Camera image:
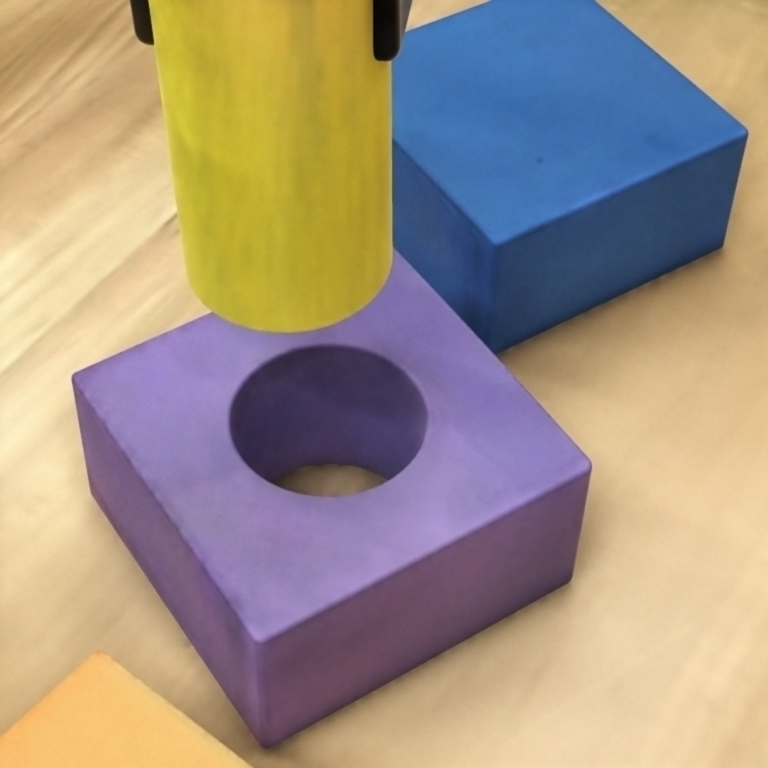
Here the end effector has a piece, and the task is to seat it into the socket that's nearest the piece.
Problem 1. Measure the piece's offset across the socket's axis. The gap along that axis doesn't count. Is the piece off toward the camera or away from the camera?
away from the camera
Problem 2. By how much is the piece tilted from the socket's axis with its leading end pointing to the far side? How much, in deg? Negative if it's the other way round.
0
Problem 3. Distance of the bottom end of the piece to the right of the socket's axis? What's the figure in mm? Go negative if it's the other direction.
-7.1
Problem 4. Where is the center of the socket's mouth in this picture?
(328, 417)
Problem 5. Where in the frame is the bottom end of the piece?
(289, 259)
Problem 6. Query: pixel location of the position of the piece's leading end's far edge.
(288, 189)
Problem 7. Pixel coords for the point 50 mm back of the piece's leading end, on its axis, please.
(273, 39)
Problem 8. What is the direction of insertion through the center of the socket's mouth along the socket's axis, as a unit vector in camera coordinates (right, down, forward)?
[-0.02, 0.66, 0.75]
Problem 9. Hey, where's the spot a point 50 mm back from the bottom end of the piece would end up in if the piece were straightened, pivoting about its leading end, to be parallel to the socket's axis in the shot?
(283, 38)
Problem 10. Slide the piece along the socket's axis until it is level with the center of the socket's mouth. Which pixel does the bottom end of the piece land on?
(292, 385)
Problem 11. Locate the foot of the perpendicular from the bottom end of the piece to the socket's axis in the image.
(328, 292)
